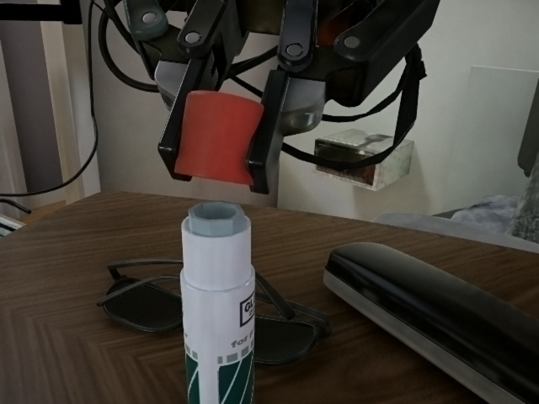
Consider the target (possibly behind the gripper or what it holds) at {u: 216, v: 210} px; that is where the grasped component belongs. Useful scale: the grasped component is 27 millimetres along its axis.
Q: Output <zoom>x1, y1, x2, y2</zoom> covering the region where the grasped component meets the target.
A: <zoom>120, 80, 310, 270</zoom>
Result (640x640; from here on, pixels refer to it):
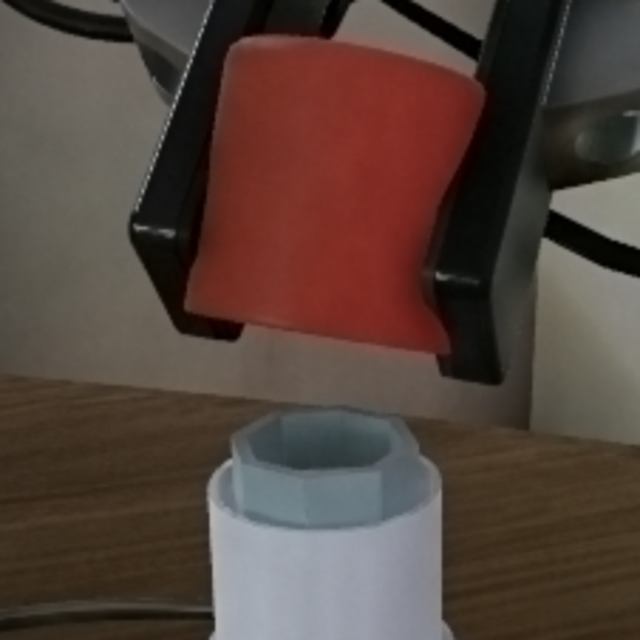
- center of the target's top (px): [324, 439]
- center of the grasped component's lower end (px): [318, 333]
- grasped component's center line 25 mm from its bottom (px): [359, 80]
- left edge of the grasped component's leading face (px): [184, 310]
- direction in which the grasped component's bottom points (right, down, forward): [-0.17, 0.98, 0.05]
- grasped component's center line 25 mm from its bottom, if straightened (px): [311, 77]
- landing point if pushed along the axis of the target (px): [321, 430]

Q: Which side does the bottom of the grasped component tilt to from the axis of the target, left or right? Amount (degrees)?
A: left, 10.9 degrees

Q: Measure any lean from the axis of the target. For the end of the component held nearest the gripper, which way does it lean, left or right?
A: right

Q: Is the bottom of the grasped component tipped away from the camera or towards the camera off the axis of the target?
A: towards
